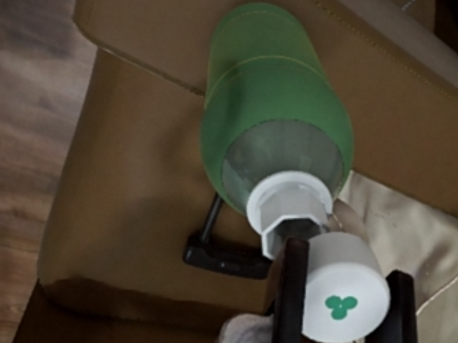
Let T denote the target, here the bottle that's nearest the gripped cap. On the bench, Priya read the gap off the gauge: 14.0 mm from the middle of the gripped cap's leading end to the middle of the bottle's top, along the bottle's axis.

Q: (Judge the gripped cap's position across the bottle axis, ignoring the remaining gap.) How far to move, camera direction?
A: 4.2 mm toward the camera.
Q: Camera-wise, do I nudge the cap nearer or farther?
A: nearer
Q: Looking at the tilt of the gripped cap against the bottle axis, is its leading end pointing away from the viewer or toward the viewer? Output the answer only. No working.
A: away
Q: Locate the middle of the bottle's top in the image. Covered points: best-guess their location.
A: (296, 241)
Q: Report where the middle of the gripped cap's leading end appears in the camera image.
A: (332, 271)
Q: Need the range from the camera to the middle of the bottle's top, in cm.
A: 14.7 cm
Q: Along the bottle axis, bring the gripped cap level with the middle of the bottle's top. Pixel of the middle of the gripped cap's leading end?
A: (325, 244)
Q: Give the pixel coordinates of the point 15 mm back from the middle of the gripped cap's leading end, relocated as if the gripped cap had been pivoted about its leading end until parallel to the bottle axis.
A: (342, 306)
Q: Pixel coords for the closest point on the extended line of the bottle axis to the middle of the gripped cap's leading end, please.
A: (301, 270)
